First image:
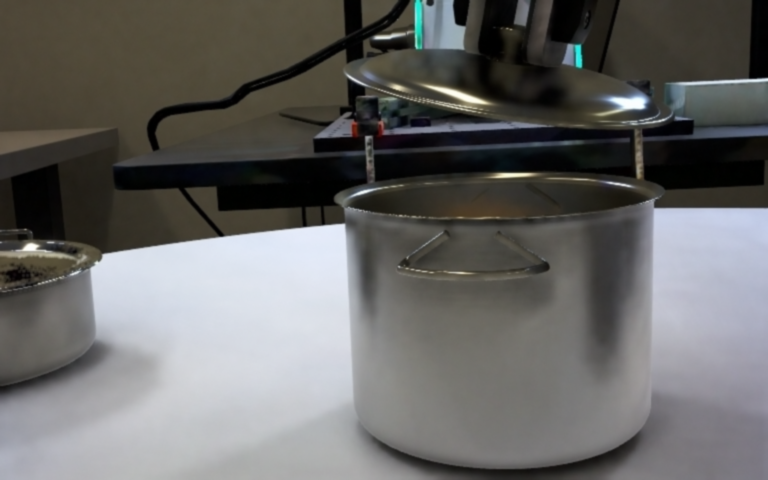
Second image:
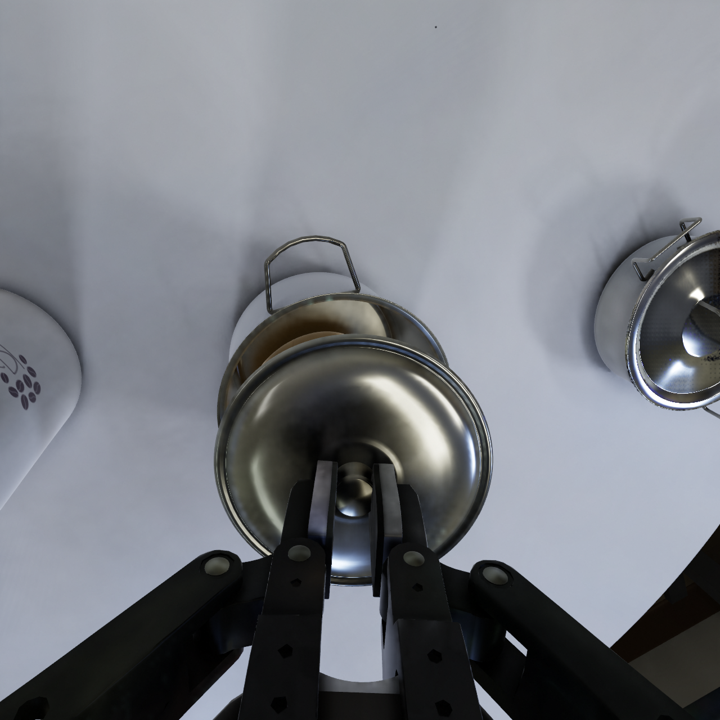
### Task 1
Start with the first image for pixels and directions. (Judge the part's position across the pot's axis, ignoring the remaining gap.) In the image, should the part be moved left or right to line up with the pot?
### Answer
Left
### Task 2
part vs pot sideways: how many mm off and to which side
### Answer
3.6 mm, right
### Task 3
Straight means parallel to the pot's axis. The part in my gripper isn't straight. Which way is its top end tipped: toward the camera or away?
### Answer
Toward the camera.
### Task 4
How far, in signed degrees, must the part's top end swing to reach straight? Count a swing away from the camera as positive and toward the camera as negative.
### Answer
+7.3°
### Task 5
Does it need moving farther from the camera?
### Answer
No.
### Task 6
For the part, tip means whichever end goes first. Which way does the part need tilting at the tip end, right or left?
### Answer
Right
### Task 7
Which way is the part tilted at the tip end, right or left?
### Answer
Left
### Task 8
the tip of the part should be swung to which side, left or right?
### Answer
right
